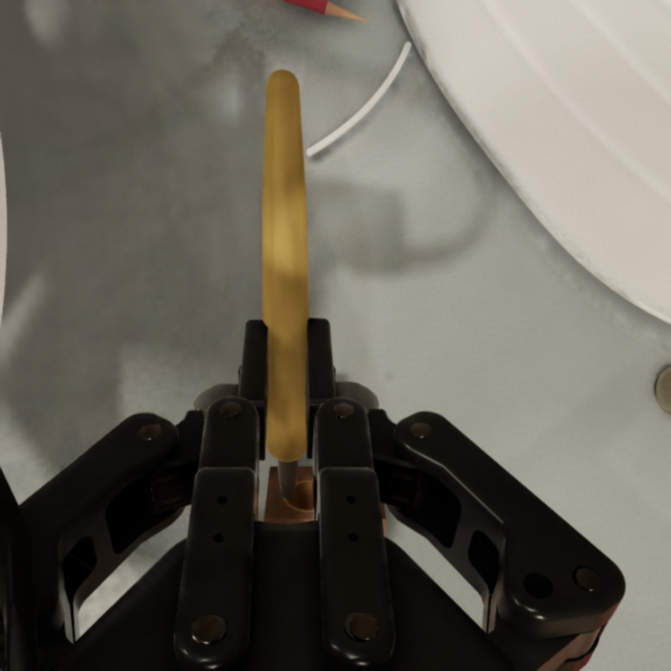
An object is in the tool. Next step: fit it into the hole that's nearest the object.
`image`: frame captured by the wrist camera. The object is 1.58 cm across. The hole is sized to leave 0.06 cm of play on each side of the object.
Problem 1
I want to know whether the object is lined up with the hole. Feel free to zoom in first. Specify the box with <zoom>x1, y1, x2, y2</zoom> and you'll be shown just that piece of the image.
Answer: <zoom>170, 360, 380, 570</zoom>
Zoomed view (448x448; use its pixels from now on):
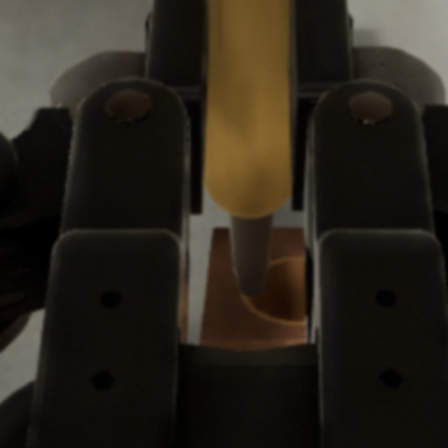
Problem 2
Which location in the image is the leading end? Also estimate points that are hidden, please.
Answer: [252, 290]
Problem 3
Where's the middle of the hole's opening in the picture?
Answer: [300, 289]
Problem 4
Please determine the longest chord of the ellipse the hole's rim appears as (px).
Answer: 109
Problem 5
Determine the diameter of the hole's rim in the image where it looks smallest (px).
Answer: 61
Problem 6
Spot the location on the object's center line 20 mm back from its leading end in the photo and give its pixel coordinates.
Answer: [250, 182]
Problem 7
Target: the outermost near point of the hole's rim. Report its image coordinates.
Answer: [301, 321]
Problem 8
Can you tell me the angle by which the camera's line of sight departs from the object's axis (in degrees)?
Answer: 52
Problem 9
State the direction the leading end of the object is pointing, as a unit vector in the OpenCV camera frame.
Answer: [-0.02, 0.90, 0.43]
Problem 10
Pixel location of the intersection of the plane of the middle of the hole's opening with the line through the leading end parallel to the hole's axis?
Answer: [252, 296]
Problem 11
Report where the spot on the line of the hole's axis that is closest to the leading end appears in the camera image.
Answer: [300, 283]
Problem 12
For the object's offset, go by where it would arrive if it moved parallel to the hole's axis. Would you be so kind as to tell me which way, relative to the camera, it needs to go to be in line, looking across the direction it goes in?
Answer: Away from the camera
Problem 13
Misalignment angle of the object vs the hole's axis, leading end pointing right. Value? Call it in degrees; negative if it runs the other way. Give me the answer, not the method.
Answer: 0
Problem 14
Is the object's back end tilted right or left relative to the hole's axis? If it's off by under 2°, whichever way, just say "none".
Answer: none
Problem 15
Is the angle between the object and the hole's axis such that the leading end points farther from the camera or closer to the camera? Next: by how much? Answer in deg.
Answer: 5° farther
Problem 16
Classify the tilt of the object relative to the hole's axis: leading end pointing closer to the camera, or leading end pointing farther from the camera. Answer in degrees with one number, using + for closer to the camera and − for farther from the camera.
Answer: -5
